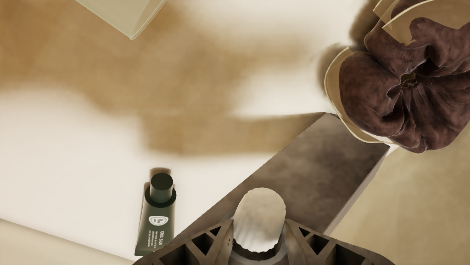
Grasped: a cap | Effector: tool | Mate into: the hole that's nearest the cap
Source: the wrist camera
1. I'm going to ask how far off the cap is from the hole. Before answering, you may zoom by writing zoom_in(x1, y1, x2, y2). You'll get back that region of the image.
zoom_in(170, 145, 290, 265)
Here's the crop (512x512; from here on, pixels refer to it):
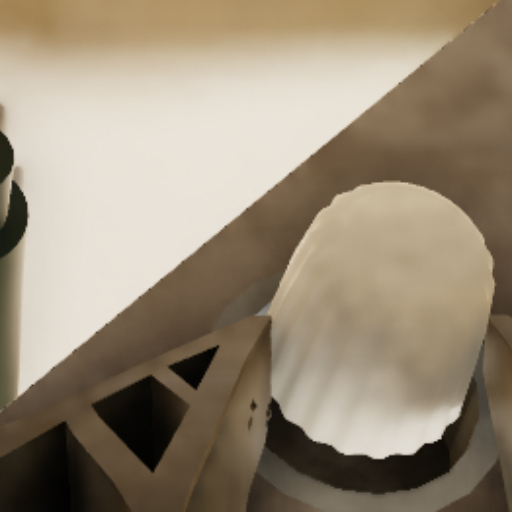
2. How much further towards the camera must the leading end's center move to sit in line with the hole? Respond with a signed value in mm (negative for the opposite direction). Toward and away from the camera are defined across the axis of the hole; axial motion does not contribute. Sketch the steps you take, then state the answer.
Leading end at [362, 361], hole at [356, 383]
Gap along the axis ≈ 3.1 mm
Pushed straight in, it lands at [353, 388]
Its miss has a component of 5.5 px towards the camera
Scale that way ≈ 10.82 px/mm
Offset = 5.5 / 10.82 = 0.5 mm
Answer: -0.5
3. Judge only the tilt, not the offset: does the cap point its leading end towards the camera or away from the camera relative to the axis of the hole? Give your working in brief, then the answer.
Leading end at [362, 361]
10 mm back along its center line: [394, 278]
If it were straight, that would be at [393, 268]
The difference has a component of 8.0 px towards the camera
At about 10.78 px/mm, that's 8.0 / 10.78 = 0.7 mm
Its back end leans asin(0.7 / 10) = 4° that way, so its leading end points away from the camera
Answer: away
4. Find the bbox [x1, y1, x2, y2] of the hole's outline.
[233, 286, 478, 492]
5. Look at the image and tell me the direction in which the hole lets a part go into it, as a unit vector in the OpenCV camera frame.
[-0.18, 0.78, 0.60]
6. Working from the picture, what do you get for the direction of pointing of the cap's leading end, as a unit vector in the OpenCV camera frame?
[-0.18, 0.73, 0.66]
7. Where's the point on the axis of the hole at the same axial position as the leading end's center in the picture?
[365, 356]
